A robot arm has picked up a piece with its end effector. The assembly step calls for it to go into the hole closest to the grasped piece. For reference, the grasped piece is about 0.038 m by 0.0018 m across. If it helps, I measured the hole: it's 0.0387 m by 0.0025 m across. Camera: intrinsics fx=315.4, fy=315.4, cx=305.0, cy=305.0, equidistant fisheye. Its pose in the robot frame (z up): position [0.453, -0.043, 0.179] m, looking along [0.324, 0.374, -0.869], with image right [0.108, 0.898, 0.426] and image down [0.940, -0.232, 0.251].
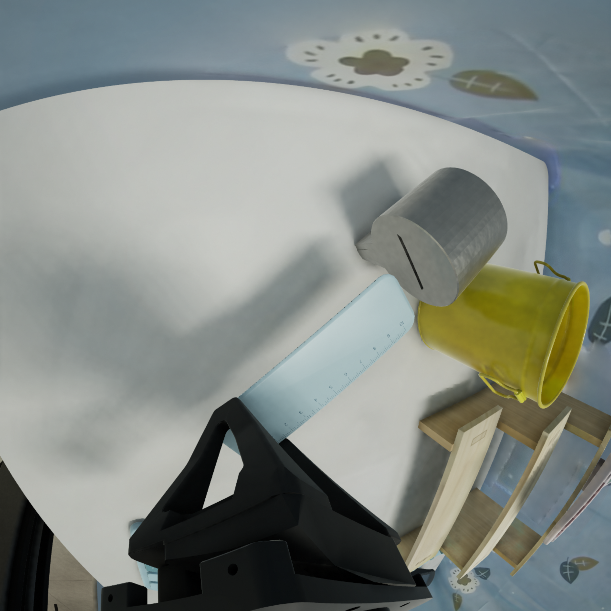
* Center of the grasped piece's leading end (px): (406,296)
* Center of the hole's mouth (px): (411,263)
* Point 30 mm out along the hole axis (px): (375,298)
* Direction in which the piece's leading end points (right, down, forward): [0.76, -0.64, 0.11]
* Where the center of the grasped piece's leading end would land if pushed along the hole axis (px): (426,275)
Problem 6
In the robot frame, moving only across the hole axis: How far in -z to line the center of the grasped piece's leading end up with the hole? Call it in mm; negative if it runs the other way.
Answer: +9.0
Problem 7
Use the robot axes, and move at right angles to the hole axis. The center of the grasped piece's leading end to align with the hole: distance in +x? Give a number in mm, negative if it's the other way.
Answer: -5.5
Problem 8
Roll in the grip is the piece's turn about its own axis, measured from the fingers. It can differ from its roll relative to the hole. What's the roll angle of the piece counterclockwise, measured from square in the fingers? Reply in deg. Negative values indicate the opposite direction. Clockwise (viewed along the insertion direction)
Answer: +2
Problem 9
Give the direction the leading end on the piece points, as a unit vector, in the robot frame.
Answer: [-0.48, 0.87, 0.07]
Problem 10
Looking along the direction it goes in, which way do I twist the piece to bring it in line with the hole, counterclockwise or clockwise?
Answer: Twist it 2° clockwise.
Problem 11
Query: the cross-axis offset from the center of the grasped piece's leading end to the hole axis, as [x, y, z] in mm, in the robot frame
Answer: [-5.5, -2.9, -9.0]
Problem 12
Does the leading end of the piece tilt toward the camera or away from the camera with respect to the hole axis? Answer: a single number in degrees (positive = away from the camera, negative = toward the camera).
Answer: -4
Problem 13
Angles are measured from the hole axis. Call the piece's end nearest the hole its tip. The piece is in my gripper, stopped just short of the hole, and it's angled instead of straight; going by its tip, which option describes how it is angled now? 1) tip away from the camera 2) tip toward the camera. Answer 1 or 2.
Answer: 2
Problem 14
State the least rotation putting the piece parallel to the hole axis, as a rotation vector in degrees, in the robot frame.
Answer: [-4, -2, -1]
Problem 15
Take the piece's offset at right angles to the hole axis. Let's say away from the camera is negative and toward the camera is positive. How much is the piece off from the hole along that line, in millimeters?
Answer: +3.3 mm
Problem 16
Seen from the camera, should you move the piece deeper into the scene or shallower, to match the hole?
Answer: Deeper
